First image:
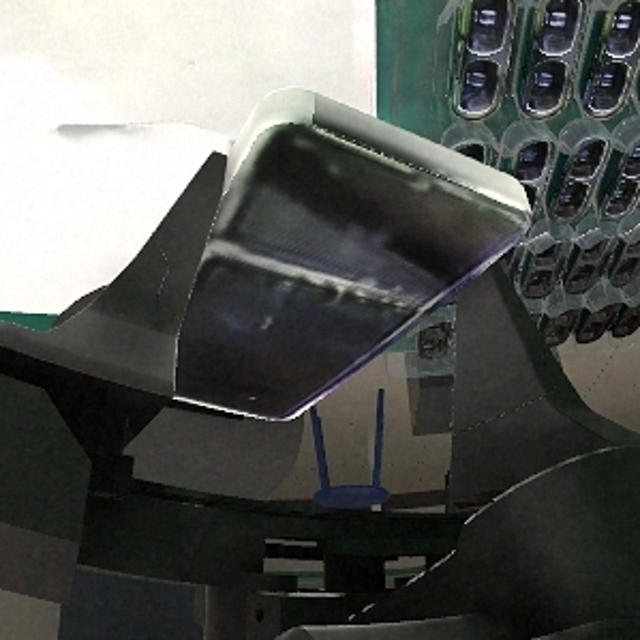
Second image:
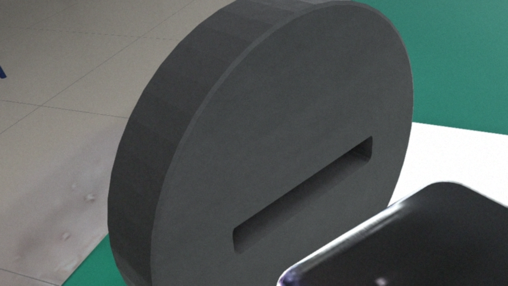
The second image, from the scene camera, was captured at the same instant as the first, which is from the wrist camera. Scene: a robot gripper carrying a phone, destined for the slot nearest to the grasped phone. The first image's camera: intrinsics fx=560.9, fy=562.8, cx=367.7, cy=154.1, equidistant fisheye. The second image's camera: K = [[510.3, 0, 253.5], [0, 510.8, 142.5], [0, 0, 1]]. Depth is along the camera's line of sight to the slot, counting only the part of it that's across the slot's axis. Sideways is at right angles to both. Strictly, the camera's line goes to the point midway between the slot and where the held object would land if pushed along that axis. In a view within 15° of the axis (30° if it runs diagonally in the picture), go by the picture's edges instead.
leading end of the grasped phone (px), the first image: [208, 395]
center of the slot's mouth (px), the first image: [168, 395]
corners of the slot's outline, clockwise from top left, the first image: [94, 366], [245, 397], [244, 420], [89, 390]
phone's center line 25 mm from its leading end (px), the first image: [225, 376]
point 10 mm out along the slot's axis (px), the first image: [170, 388]
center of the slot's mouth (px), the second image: [310, 190]
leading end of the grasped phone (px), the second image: [360, 233]
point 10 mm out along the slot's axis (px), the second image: [330, 201]
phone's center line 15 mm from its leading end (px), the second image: [398, 260]
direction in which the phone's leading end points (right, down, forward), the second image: [-0.58, -0.39, 0.72]
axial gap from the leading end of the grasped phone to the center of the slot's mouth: 35.4 mm
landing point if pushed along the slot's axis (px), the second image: [280, 188]
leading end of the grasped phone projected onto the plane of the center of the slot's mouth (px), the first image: [197, 420]
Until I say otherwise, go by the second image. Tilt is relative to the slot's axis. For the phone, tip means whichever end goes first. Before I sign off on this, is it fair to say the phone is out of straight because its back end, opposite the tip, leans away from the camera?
No
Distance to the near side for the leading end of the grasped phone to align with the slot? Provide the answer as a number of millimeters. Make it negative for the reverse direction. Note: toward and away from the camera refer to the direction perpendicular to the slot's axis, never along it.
-18.4
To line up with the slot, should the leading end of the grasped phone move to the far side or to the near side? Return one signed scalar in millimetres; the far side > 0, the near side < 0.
18.4
